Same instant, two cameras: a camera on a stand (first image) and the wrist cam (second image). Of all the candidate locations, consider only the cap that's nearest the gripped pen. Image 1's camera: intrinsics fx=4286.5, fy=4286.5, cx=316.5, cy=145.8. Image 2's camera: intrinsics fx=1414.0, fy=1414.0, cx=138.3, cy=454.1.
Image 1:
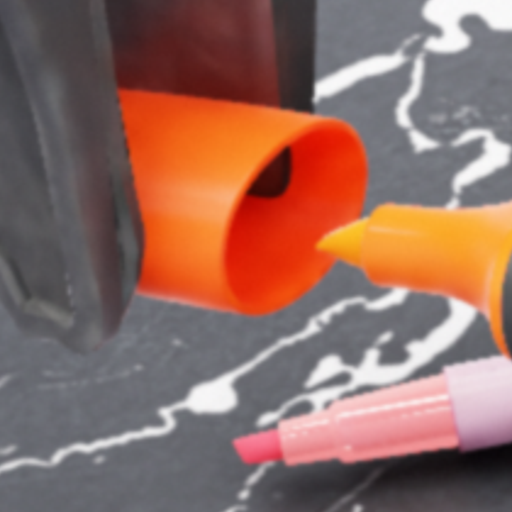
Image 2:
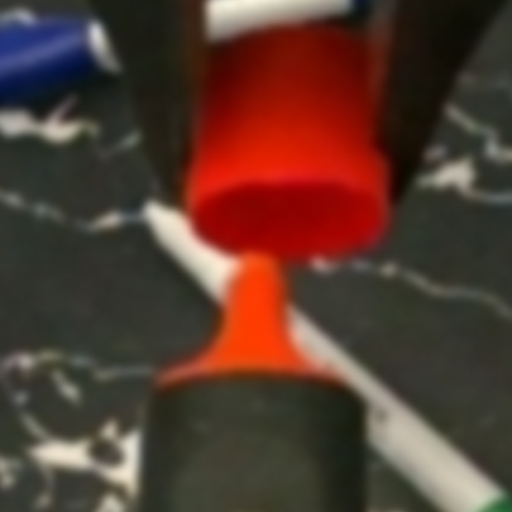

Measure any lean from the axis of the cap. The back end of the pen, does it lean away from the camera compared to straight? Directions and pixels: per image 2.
No

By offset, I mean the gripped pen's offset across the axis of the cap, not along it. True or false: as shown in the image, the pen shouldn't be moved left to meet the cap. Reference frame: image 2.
True

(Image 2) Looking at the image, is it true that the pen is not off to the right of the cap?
Yes

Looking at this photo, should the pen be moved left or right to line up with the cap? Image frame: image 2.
It should be moved right.
